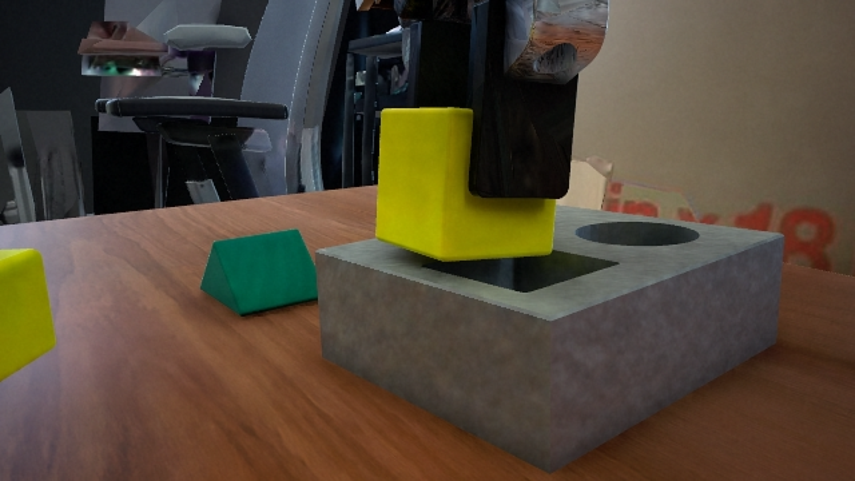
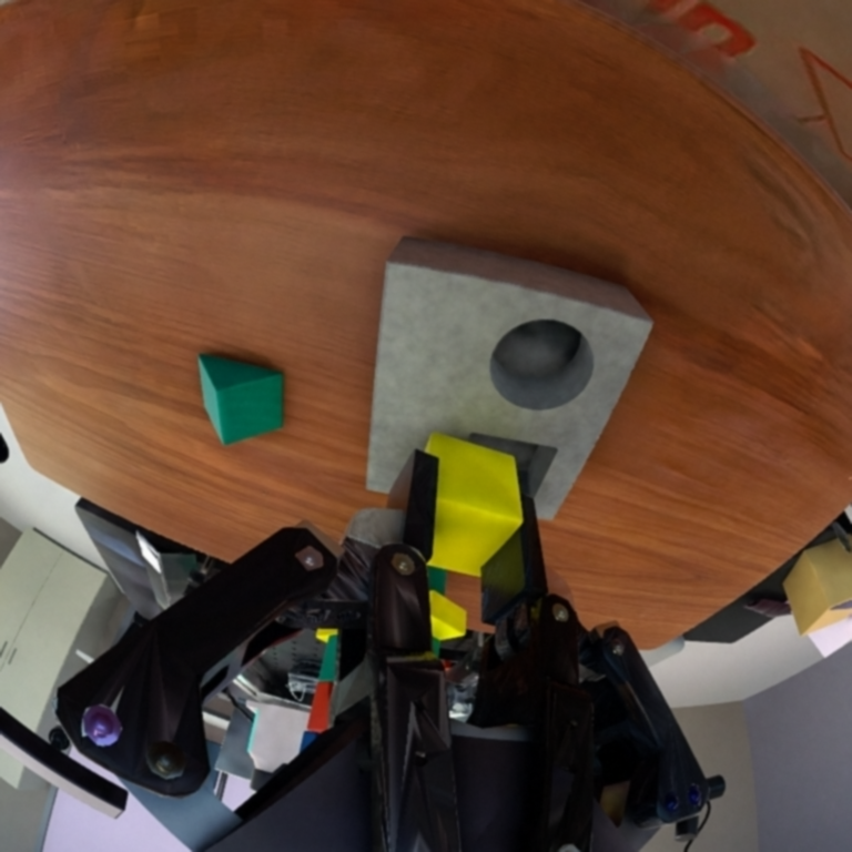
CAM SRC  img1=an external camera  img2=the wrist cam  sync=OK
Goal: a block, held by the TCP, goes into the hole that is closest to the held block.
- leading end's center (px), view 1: (461, 247)
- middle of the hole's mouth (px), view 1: (519, 264)
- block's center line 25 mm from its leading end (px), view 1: (468, 134)
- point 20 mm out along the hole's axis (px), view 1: (518, 169)
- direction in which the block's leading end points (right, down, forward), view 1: [-0.05, 0.99, 0.15]
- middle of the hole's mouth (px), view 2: (502, 472)
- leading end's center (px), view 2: (459, 475)
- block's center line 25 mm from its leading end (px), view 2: (457, 529)
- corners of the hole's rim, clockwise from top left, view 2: (469, 431), (558, 448), (530, 506), (451, 493)
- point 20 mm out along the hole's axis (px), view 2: (504, 518)
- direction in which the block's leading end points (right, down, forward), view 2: [0.08, -0.55, 0.83]
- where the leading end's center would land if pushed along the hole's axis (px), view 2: (459, 471)
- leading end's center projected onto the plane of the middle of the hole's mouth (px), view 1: (461, 256)

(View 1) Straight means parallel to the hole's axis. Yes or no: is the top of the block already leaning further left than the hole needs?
no

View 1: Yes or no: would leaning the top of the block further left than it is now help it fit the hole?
yes

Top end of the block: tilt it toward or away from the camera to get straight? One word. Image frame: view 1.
toward

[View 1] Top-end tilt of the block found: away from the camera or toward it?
The top end is tilted 4° away from the camera.

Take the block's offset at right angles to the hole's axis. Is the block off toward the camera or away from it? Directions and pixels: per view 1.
away

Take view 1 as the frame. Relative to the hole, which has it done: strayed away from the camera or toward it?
away

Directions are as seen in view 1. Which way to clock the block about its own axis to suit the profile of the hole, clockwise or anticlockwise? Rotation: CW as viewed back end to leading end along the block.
anticlockwise

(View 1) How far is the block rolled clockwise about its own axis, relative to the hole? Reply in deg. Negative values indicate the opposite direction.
9

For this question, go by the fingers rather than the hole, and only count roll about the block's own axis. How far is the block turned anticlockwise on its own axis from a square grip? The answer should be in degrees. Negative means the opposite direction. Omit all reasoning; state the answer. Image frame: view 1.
8

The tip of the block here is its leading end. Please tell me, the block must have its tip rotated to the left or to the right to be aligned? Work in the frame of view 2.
To the right.
